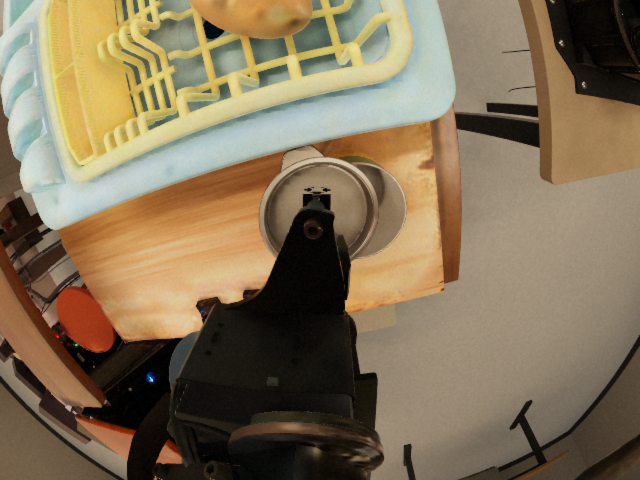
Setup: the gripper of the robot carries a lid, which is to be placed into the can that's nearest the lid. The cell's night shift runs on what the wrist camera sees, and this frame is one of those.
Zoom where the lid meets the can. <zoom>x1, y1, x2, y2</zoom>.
<zoom>160, 80, 440, 360</zoom>
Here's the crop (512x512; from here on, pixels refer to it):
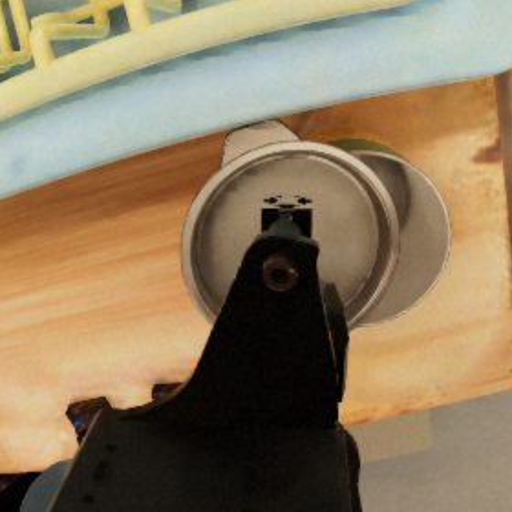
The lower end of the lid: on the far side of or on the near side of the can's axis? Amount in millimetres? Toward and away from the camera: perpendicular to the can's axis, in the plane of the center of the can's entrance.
near side, 10 mm
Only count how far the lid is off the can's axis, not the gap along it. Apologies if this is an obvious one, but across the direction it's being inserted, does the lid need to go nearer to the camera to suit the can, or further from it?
further
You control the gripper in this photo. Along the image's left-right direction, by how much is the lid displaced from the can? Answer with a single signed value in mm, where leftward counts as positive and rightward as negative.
+21 mm
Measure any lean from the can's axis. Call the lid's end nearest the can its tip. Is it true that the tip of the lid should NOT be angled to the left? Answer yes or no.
yes
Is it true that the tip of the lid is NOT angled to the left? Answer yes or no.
no
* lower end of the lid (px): (289, 244)
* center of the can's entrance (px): (360, 244)
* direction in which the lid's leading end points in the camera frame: [-0.20, -0.41, 0.89]
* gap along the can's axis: 12 mm
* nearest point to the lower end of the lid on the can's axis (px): (366, 259)
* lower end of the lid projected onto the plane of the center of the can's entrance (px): (288, 230)
